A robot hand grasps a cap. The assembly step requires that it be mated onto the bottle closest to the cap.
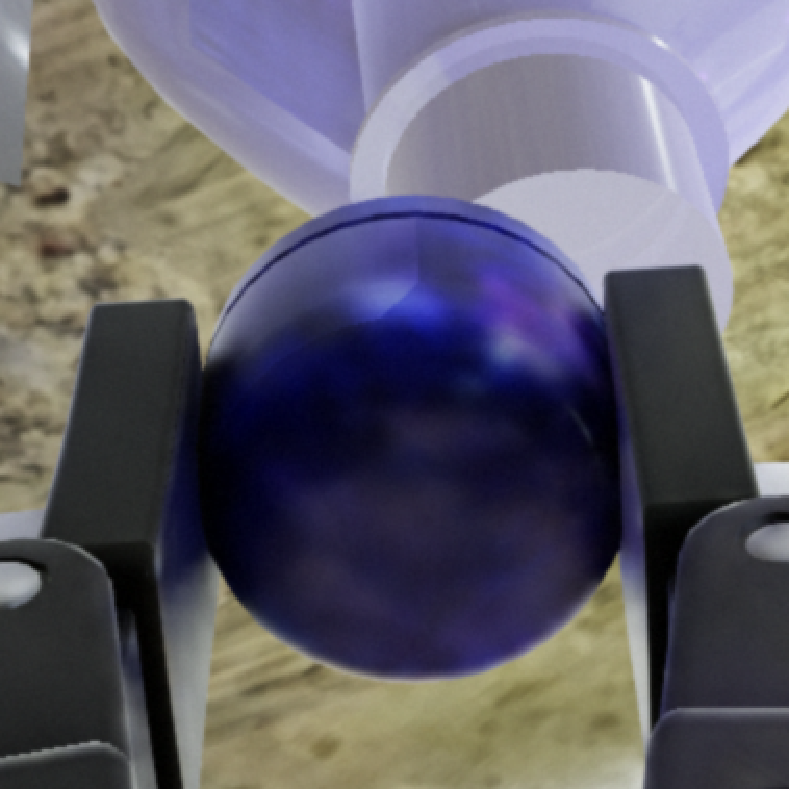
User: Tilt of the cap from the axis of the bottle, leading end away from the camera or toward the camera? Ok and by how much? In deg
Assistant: Away, 14°
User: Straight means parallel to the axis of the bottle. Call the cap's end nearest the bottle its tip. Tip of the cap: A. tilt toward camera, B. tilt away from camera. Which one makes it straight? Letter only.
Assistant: A
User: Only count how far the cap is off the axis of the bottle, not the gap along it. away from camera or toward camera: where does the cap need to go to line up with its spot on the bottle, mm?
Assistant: away from camera, 2.3 mm
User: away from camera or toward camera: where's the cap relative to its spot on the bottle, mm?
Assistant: toward camera, 2.3 mm
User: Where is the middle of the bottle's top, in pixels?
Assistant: [568, 307]
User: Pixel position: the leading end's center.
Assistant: [414, 385]
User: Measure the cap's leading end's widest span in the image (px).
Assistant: 416 px
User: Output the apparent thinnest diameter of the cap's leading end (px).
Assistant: 369 px
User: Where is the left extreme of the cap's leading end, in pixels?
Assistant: [208, 417]
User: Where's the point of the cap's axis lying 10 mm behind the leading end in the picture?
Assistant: [415, 449]
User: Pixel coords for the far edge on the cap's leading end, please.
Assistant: [445, 563]
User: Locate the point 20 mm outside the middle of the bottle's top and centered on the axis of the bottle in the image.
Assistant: [604, 478]
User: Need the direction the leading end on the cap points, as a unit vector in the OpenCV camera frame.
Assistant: [-0.07, -0.40, 0.91]
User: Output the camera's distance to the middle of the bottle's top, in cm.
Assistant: 19.8 cm
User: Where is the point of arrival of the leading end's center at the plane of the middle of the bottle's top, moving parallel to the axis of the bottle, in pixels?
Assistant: [404, 310]
